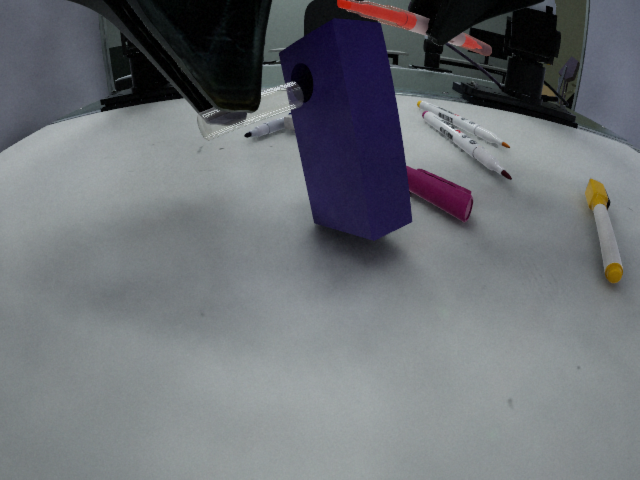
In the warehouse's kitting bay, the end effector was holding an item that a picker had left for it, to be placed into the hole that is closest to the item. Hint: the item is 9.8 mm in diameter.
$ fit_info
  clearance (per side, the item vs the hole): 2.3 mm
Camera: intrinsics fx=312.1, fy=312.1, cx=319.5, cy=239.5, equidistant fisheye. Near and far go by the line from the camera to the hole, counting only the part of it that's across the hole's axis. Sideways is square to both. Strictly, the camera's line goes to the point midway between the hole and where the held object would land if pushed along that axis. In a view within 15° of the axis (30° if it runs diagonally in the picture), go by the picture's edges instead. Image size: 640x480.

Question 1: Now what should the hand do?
Tilt the item's tail end 8 deg toward the top of the picture and 3 deg to the far side, pivoting on its leading end. Move the item 3.9 mm toward the top of the picture and 2.2 mm to the near side. Then push it straight in.

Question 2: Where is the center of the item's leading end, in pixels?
(294,94)

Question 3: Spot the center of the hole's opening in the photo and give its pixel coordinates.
(301,82)

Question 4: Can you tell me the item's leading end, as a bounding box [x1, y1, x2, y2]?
[286, 81, 303, 107]

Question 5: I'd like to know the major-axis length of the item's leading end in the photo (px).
27

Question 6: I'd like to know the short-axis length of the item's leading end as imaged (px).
15

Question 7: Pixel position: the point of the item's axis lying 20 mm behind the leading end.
(244,111)

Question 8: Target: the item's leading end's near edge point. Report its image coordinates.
(303,93)

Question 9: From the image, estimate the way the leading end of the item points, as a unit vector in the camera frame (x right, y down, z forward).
[0.76, -0.48, 0.44]

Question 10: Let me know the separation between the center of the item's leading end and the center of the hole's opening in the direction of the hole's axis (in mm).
1.9

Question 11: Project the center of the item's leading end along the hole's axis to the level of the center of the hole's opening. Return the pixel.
(299,94)

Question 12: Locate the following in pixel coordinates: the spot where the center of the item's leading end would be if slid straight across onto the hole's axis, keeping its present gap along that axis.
(296,83)
